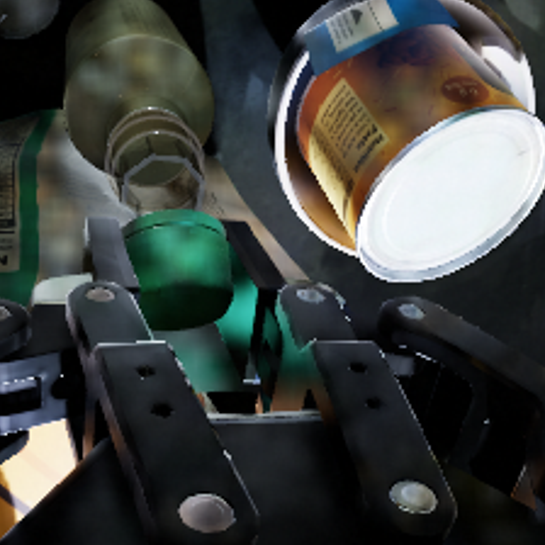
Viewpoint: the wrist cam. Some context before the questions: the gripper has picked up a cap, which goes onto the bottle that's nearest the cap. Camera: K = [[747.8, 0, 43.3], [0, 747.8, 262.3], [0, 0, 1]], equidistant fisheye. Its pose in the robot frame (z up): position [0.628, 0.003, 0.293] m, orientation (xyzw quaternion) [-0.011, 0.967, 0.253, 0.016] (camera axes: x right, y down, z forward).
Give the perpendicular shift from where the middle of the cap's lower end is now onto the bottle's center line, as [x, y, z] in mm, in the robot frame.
[0.9, -5.7, 0.0]
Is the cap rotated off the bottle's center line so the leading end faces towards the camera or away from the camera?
towards
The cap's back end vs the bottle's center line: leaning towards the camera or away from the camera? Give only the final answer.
away
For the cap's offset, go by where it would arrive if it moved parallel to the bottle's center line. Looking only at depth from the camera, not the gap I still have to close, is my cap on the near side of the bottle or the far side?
It's on the far side.
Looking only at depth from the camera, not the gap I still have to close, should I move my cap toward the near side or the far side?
Toward the near side.
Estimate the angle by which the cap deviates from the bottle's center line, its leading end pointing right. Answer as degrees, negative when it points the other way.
+7
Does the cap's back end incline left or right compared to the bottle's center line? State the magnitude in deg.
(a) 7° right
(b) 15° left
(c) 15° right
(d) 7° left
d
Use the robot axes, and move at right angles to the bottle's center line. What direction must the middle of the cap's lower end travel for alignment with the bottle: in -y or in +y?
-y
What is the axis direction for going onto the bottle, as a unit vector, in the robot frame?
[0.00, 0.00, -1.00]
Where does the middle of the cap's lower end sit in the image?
(170, 238)
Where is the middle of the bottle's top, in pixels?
(162, 194)
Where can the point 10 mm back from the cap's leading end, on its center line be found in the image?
(173, 278)
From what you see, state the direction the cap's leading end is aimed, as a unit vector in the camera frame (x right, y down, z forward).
[0.00, -0.88, 0.48]
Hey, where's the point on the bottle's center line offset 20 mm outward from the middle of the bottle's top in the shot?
(172, 233)
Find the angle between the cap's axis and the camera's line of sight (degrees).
60
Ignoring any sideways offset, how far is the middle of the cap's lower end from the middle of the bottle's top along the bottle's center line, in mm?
12 mm
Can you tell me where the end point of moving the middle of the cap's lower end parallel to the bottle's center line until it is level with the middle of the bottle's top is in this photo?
(164, 216)
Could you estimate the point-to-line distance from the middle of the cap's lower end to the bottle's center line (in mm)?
6
